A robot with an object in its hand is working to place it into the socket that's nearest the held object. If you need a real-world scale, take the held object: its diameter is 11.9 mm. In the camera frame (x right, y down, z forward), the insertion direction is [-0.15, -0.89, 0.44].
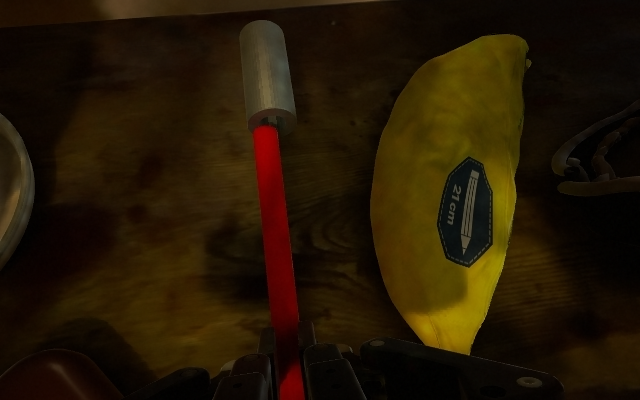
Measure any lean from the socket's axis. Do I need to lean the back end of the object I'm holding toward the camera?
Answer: Yes.

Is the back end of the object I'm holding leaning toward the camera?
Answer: No.
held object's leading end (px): [264, 128]
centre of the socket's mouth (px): [272, 124]
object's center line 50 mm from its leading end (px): [275, 226]
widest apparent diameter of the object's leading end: 23 px
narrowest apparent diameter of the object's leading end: 10 px
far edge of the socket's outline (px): [273, 132]
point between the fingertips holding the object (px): [288, 347]
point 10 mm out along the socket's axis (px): [274, 140]
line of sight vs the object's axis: 63.8 deg
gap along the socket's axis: 2.4 mm
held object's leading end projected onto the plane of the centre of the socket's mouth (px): [264, 124]
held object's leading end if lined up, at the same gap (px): [272, 128]
